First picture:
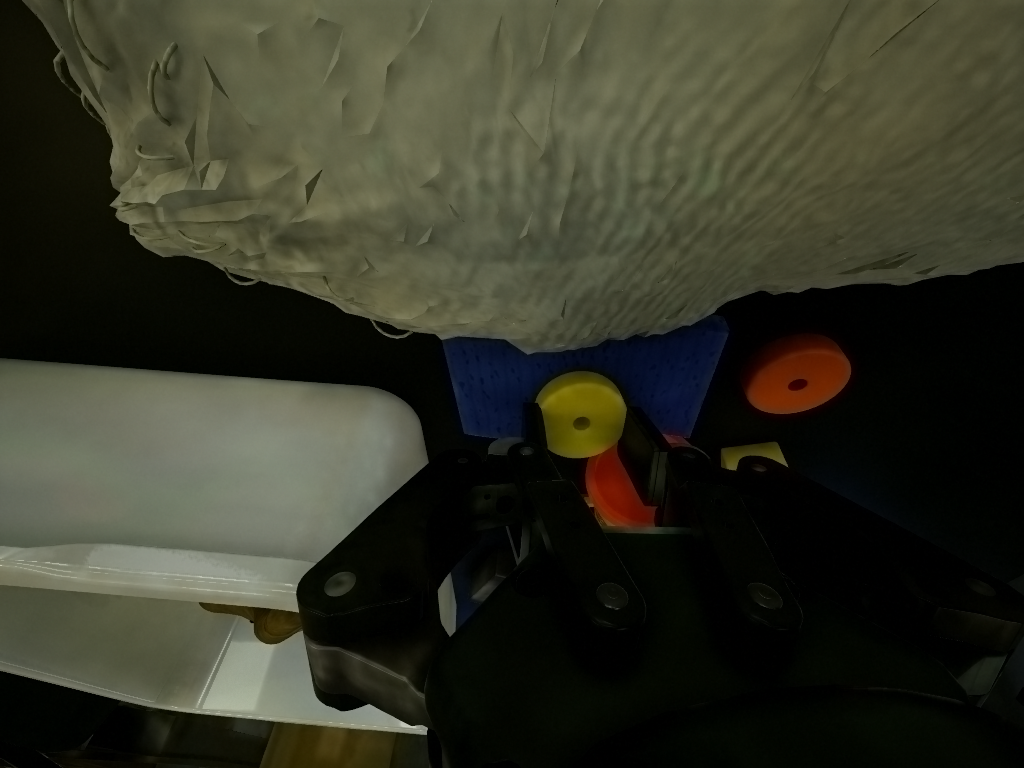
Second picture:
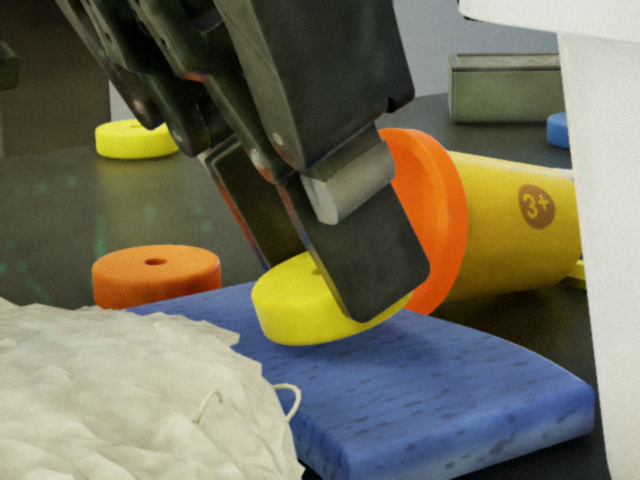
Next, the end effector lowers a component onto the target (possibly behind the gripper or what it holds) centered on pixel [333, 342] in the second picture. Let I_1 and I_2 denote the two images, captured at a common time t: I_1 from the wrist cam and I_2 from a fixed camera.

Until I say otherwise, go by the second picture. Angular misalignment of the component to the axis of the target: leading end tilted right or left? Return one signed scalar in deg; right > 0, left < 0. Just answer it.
16
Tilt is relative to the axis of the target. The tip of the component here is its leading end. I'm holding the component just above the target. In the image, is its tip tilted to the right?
Yes
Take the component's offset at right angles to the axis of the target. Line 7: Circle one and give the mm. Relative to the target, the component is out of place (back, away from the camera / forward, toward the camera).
Back, away from the camera, 0.9 mm
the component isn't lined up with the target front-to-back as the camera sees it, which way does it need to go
forward, toward the camera
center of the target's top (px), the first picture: (576, 392)
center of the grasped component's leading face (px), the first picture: (577, 408)
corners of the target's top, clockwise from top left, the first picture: (432, 336), (733, 323), (696, 439), (466, 441)
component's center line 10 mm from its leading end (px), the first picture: (581, 422)
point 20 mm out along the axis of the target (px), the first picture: (578, 430)
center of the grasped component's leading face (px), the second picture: (338, 310)
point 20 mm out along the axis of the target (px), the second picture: (332, 259)
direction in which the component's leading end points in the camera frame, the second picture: [0.29, 0.91, 0.30]
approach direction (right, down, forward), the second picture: [0.02, 0.96, 0.28]
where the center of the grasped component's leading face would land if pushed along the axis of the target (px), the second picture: (339, 340)
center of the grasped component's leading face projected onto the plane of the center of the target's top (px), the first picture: (576, 395)
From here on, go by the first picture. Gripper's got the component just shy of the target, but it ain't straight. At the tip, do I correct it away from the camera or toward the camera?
Toward
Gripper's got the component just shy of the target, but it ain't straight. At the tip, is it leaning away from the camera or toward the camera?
Away
